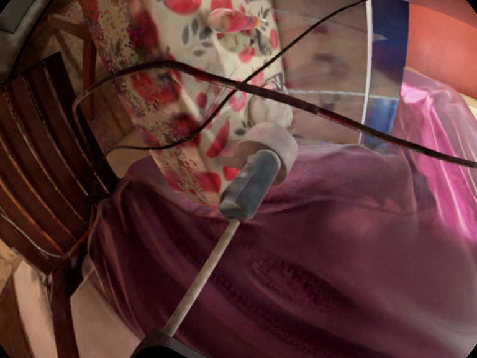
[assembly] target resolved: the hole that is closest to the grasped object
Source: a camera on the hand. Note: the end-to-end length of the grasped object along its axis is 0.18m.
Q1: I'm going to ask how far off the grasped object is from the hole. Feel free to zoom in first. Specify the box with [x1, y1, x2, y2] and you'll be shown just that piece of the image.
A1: [200, 110, 350, 260]
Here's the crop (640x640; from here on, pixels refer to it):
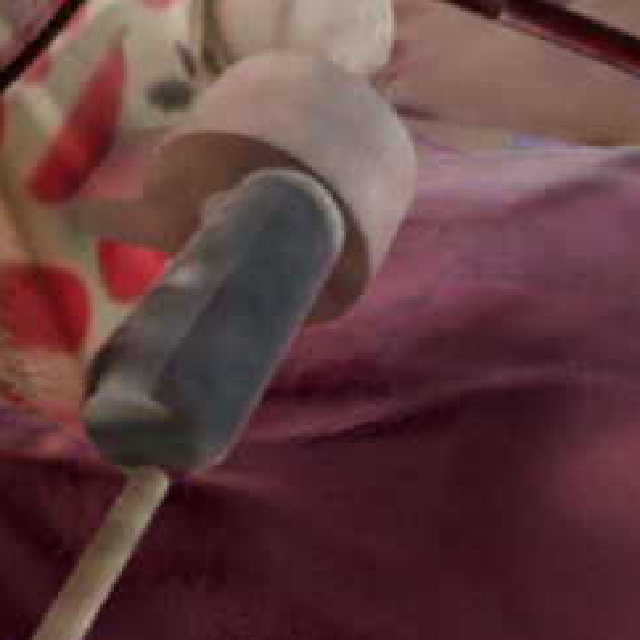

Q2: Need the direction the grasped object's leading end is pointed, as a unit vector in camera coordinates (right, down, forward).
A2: [0.41, -0.54, 0.73]

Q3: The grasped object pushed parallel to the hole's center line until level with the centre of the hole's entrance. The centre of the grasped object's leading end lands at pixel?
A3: [303, 196]

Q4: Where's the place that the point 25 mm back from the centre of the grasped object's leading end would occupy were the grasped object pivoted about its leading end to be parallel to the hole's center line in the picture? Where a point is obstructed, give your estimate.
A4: [232, 306]

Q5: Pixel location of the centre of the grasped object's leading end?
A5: [293, 212]

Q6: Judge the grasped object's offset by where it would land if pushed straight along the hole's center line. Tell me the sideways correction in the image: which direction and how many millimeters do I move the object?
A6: Left, 4.3 mm

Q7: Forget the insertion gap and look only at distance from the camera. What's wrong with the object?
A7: Too close to the camera.

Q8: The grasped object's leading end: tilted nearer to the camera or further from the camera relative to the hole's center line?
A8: further

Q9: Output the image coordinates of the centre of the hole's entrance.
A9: [250, 236]
